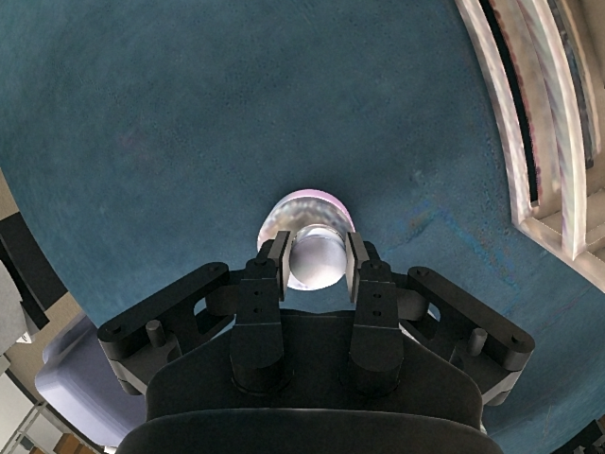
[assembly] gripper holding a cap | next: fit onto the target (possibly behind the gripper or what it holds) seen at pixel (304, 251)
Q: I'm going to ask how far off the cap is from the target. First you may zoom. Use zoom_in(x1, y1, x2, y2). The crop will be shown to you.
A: zoom_in(240, 130, 450, 340)
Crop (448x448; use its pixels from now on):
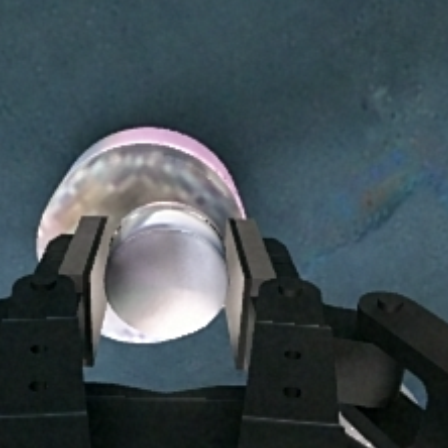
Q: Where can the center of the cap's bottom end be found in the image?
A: (167, 252)
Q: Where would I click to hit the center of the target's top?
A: (137, 260)
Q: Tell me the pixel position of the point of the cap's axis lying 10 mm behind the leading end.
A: (166, 269)
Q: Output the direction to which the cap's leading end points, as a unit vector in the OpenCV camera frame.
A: [0.07, -0.35, 0.93]
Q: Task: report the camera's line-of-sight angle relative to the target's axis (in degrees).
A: 26
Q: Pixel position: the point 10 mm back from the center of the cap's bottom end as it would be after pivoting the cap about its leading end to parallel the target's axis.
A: (166, 269)
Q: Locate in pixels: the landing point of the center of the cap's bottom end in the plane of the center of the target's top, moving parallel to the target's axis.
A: (167, 240)
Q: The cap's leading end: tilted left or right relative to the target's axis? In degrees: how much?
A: 0°
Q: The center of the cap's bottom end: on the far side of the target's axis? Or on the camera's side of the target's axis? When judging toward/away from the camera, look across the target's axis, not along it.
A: Camera's side
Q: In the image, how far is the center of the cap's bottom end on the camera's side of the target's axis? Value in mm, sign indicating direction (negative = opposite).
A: 6.7
